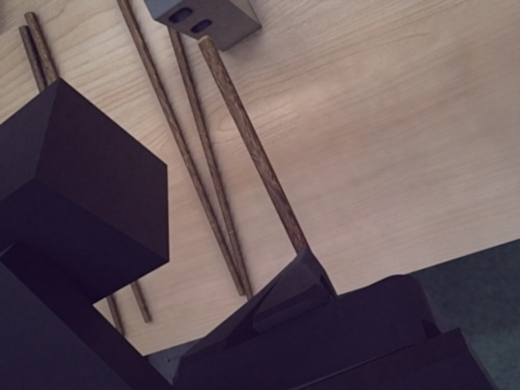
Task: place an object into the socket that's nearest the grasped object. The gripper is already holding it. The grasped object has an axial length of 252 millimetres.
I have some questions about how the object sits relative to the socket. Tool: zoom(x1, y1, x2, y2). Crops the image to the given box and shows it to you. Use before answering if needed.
zoom(100, 0, 230, 130)
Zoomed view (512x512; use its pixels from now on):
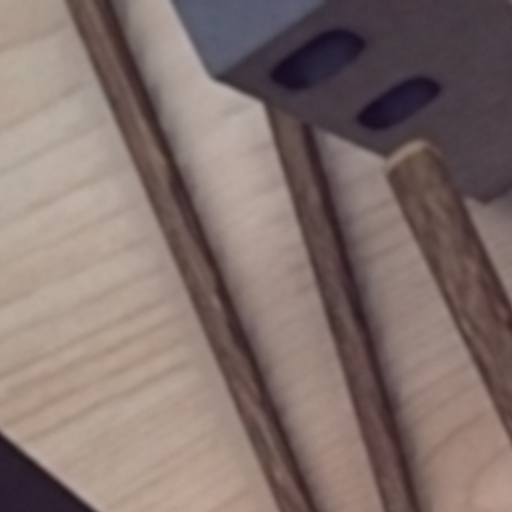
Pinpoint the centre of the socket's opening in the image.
[318, 60]
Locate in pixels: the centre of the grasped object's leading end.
[411, 160]
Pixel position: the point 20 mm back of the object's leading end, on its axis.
[468, 281]
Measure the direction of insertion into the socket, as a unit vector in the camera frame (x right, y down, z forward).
[-0.45, -0.89, 0.01]
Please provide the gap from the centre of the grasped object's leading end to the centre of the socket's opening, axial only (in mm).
16.9 mm
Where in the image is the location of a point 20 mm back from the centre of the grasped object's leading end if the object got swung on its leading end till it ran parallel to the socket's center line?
[481, 299]
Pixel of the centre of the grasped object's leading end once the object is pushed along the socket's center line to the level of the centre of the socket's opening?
[351, 43]
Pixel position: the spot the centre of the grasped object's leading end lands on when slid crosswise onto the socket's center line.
[377, 177]
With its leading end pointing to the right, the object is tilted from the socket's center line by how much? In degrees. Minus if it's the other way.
2
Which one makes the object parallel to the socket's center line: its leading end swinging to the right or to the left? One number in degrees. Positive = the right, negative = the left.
-2
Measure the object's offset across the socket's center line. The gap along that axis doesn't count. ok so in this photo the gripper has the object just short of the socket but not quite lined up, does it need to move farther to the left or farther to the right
farther to the left
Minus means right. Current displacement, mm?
-4.8 mm
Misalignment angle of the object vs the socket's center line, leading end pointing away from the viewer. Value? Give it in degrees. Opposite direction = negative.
18
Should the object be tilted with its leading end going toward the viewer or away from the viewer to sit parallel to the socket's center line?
Toward
